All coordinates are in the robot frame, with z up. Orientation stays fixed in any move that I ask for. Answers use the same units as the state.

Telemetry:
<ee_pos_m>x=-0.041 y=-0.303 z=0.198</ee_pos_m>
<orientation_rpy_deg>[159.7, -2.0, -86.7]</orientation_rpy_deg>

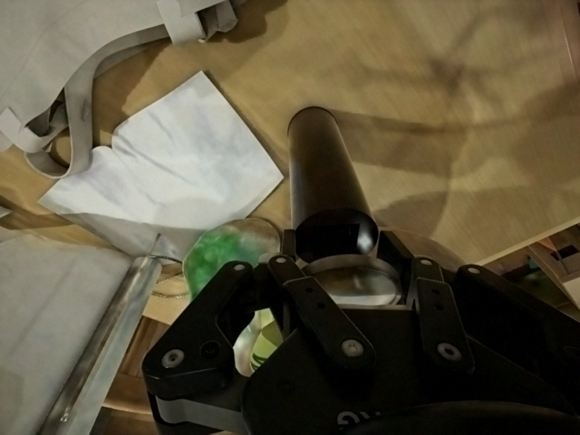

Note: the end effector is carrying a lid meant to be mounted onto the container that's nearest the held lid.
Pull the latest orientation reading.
[159.7, -2.0, -86.7]
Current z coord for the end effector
0.198 m
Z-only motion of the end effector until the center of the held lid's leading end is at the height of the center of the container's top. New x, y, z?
x=-0.041 y=-0.303 z=0.164
